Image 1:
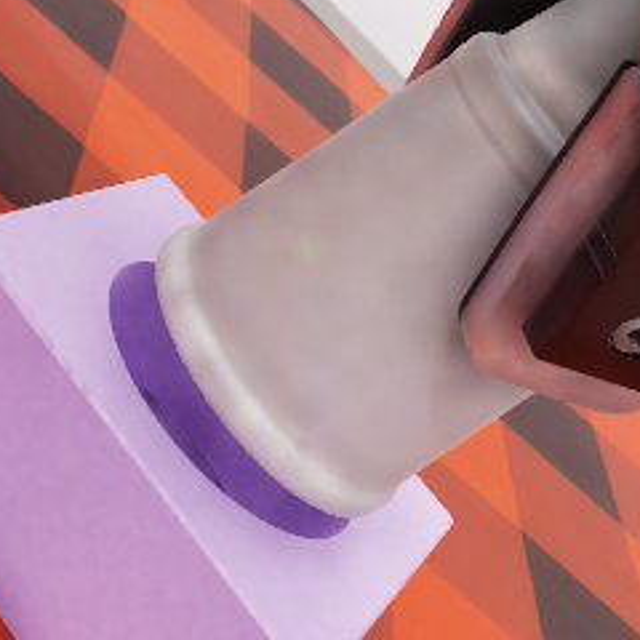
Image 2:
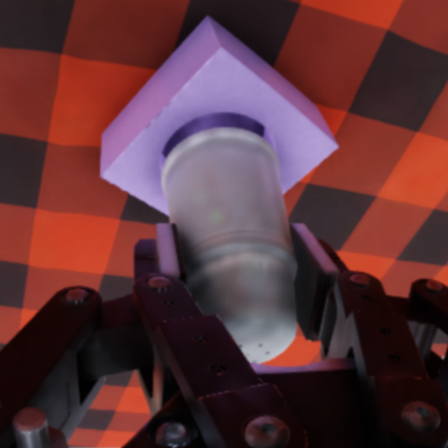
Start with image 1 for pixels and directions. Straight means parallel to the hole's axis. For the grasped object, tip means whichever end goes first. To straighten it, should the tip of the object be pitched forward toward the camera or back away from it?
The tip should be pitched back away from the camera.
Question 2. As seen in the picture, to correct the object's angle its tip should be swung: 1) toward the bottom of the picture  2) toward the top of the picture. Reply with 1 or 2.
1
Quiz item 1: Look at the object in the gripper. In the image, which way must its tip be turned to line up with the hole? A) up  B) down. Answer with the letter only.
B
